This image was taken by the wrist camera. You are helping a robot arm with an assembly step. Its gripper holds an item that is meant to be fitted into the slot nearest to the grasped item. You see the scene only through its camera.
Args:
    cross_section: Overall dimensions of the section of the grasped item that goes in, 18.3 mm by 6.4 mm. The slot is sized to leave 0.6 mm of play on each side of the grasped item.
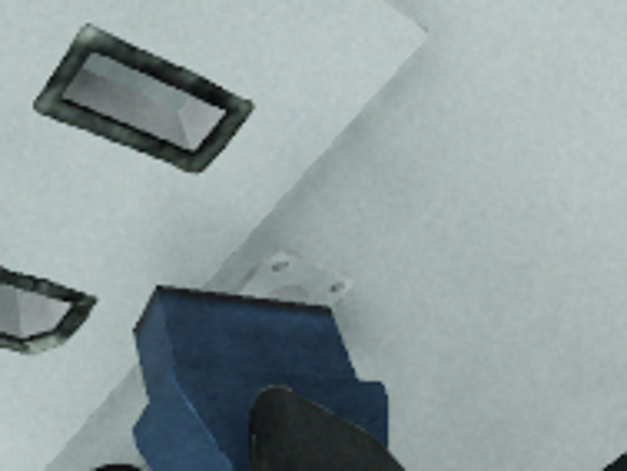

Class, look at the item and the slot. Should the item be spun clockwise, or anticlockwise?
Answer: clockwise

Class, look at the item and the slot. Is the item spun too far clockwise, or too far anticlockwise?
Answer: anticlockwise

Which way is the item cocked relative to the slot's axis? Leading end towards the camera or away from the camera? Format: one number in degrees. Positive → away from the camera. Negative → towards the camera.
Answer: -2

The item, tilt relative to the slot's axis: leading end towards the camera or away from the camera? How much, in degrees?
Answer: Towards, 2°

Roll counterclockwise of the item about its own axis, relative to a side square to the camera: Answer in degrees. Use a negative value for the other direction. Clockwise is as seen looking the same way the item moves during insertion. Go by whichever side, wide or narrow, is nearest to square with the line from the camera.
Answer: -36

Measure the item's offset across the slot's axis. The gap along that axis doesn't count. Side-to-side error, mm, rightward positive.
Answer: 2.2 mm

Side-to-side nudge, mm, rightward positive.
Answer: -2.2 mm

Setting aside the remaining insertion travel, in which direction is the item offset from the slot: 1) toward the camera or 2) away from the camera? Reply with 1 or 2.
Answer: 2

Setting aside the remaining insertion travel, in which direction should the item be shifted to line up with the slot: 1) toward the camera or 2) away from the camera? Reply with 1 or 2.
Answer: 1

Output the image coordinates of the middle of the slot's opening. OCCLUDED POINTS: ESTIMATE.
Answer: (147, 107)

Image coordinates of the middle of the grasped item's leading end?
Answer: (233, 318)

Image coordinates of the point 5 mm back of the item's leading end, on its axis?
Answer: (246, 360)

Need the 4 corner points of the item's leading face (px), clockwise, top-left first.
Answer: (157, 284), (330, 306), (300, 347), (132, 330)

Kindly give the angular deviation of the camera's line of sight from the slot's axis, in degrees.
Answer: 37°

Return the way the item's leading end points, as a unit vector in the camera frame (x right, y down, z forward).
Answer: [-0.26, -0.76, 0.60]

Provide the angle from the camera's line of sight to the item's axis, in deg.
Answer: 53°

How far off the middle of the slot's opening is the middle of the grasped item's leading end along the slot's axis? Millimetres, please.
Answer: 30.5 mm

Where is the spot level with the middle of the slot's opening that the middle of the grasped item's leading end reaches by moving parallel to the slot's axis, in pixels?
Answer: (171, 123)
